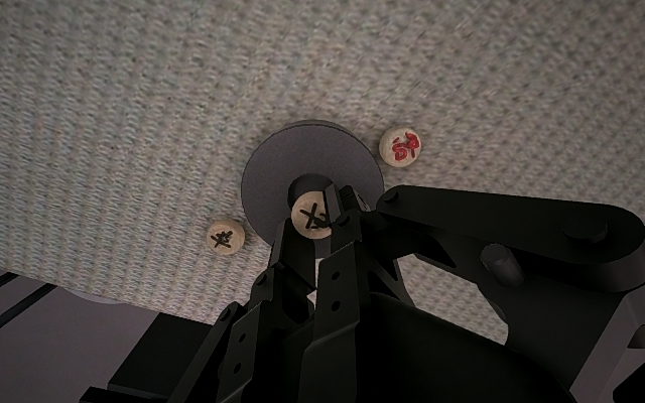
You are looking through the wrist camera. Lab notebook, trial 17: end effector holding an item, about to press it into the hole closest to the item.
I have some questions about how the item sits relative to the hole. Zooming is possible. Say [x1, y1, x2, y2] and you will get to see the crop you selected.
[250, 140, 370, 260]
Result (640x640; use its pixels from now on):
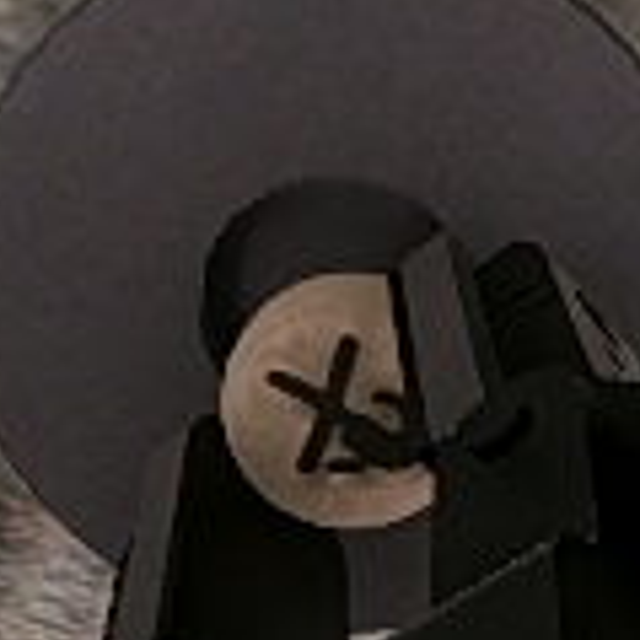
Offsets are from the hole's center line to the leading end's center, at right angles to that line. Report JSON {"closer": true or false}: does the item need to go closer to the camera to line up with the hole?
{"closer": true}
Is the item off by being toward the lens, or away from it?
Away from the lens, 2.7 mm.
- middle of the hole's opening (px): (335, 310)
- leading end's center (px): (350, 376)
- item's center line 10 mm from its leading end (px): (352, 423)
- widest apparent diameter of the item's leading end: 236 px
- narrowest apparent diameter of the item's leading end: 209 px
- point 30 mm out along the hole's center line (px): (328, 430)
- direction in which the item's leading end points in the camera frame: [-0.05, -0.42, 0.90]
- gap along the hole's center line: 11.5 mm
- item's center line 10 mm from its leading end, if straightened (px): (348, 417)
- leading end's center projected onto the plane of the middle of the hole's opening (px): (351, 334)
